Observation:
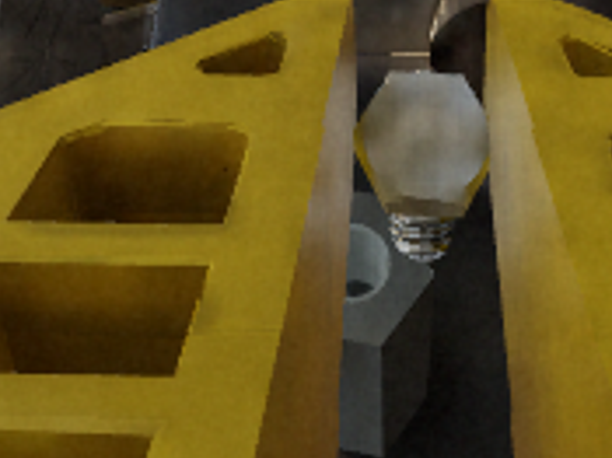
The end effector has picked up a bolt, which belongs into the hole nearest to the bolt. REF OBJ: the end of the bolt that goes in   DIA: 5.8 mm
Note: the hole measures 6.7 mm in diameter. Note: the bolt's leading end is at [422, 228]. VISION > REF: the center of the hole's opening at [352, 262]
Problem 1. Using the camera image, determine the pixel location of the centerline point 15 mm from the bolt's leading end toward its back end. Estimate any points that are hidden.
[424, 172]
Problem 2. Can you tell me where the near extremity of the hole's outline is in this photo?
[352, 297]
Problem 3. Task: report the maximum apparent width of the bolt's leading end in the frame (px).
68
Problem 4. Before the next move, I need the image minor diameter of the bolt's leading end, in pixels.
64
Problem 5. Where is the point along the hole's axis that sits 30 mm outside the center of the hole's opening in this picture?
[345, 127]
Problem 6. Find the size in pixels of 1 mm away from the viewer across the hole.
10.1
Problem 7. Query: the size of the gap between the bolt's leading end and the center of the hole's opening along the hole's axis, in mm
17.1
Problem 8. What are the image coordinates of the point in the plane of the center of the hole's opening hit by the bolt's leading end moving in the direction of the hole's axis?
[419, 297]
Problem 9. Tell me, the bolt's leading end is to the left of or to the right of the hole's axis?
Right
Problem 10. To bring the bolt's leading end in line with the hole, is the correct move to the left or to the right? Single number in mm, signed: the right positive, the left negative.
-6.8
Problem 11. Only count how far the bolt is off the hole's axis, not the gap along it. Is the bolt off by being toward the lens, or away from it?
Toward the lens, 3.3 mm.
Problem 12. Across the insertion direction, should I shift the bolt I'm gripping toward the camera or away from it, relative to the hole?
I should shift it away from the camera.
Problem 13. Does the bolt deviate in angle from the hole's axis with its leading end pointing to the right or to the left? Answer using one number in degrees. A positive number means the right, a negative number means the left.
0.7
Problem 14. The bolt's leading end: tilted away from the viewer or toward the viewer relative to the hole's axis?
Away
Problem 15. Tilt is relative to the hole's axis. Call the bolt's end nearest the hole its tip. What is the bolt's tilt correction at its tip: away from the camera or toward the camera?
The tip needs 5.4° toward the camera.
